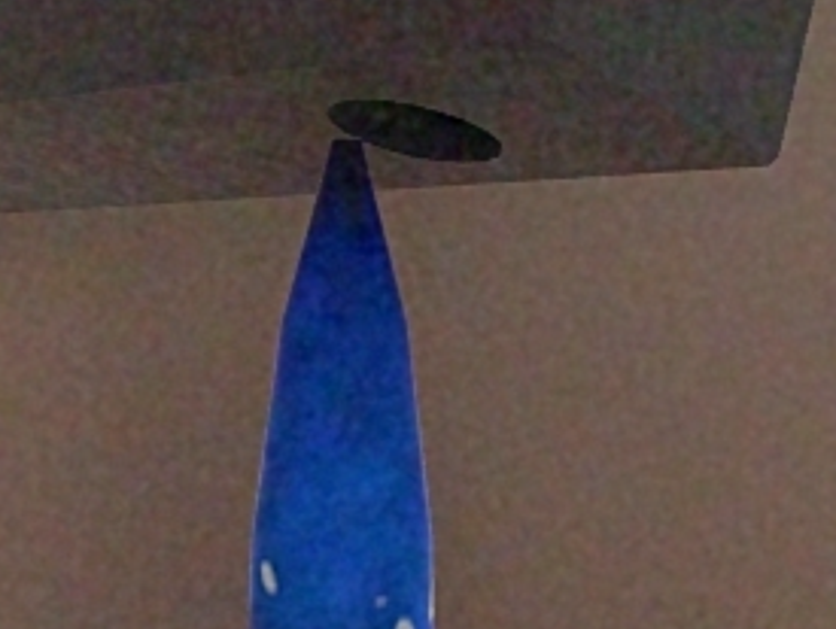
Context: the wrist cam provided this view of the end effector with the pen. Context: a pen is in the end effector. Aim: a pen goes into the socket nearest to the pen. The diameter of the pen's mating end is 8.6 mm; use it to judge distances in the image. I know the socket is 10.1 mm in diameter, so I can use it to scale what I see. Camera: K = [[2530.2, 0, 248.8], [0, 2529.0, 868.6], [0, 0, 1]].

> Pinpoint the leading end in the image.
(346, 137)
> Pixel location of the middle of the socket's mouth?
(414, 132)
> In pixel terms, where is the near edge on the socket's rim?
(421, 106)
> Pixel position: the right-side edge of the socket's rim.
(502, 152)
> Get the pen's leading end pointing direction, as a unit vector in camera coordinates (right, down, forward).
[0.01, -0.97, -0.24]
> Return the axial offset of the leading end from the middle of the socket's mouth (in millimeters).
1.7 mm
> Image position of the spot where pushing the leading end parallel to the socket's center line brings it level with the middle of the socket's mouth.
(353, 107)
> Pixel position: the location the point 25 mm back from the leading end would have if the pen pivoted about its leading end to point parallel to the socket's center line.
(247, 577)
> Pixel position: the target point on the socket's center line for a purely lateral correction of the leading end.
(408, 161)
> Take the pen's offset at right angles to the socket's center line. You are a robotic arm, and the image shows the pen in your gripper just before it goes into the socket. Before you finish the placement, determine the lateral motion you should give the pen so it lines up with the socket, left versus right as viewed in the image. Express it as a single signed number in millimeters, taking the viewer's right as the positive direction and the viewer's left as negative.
+3.6 mm
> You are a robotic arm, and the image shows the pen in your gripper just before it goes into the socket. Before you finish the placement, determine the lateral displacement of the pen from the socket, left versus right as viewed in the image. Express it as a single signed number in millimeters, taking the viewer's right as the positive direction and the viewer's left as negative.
-3.6 mm
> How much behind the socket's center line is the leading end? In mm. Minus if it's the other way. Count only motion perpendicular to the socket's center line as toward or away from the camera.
-1.9
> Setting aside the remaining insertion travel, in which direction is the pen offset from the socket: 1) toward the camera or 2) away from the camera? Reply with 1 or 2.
1
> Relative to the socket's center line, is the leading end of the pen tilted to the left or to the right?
Left
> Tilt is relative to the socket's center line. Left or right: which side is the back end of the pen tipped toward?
Right
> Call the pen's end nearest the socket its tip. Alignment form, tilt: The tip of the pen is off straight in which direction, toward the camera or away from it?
The tip is off straight by 12.9° toward the camera.
